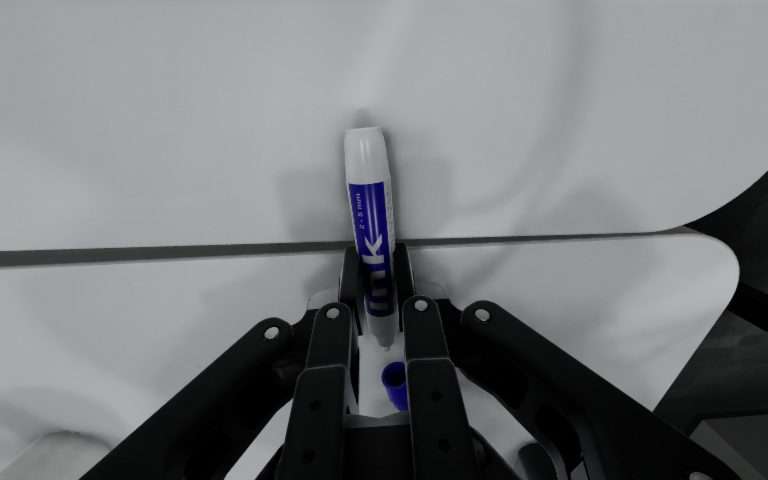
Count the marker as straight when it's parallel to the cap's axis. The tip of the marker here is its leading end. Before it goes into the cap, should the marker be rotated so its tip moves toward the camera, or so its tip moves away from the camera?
It should be rotated so its tip moves toward the camera.
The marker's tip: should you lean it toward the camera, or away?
toward
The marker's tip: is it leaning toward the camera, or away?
away
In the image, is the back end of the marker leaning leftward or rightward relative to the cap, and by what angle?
Rightward, 9°
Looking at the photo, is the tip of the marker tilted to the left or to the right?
To the left.
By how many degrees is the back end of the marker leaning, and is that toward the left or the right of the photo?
9°, toward the right.
